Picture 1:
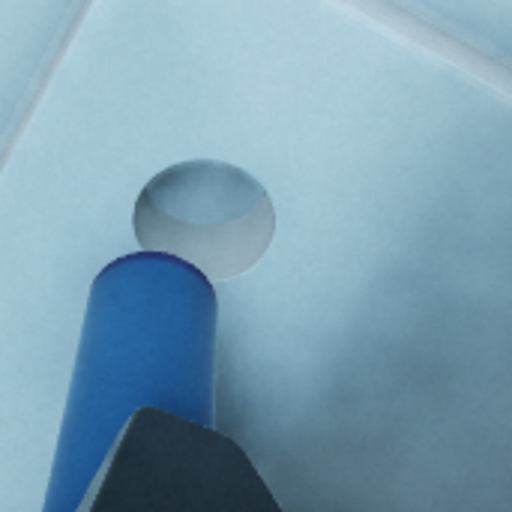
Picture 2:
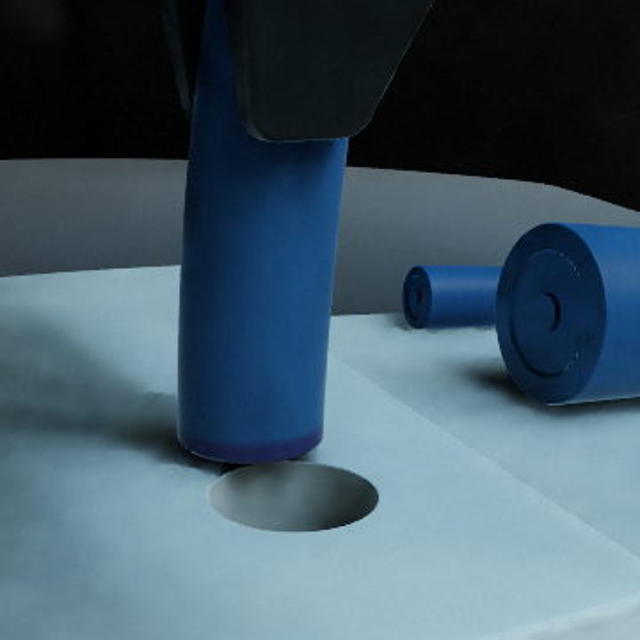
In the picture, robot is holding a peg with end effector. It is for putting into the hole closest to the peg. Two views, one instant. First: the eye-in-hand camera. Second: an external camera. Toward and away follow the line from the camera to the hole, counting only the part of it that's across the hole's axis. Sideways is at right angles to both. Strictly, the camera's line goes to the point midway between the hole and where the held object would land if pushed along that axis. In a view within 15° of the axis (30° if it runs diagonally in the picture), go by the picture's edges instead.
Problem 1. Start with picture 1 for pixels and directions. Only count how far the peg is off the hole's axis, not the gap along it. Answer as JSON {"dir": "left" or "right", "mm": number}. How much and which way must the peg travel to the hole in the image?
{"dir": "right", "mm": 5}

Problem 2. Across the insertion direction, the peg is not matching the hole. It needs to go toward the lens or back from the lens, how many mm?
Toward the lens, 11 mm.

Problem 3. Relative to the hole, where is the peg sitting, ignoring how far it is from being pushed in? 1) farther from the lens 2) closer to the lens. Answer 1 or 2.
1

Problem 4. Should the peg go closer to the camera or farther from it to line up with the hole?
Closer
